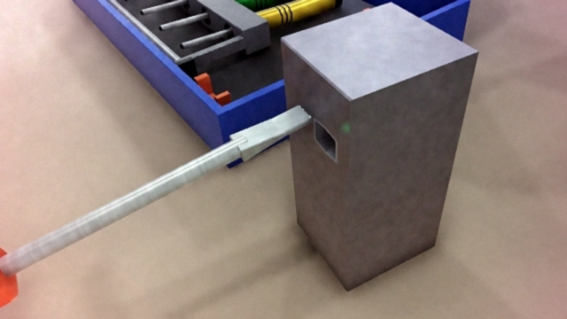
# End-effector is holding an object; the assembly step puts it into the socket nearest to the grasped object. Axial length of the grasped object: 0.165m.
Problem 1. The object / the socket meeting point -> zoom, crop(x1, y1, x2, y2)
crop(220, 60, 350, 190)
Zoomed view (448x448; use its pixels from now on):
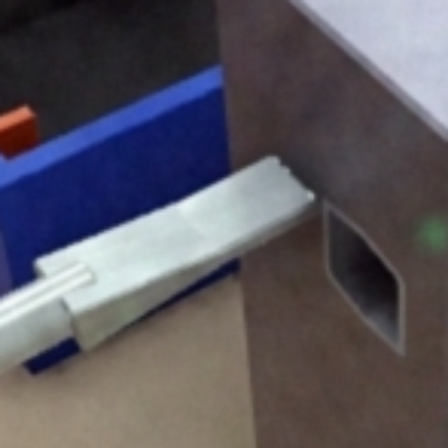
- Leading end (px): (297, 182)
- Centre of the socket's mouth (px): (362, 276)
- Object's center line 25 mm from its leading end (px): (67, 301)
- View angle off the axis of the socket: 68 degrees
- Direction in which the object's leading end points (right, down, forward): [0.86, -0.46, 0.22]
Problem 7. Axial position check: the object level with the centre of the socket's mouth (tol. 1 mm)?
Yes
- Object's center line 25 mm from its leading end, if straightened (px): (58, 274)
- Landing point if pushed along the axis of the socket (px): (303, 180)
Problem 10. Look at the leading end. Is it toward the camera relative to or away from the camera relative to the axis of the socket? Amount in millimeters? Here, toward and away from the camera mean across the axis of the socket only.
Away, 5.2 mm
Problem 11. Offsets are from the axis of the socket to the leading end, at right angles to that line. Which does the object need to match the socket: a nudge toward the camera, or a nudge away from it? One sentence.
It needs a nudge toward the camera.
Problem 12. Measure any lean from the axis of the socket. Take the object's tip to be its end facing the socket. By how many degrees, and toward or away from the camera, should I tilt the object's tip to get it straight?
4 degrees, away from the camera.
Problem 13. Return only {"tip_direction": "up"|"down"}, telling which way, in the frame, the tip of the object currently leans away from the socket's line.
{"tip_direction": "up"}
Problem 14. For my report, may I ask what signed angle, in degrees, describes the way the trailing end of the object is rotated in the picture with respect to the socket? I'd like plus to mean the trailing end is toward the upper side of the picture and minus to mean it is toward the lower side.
-6°
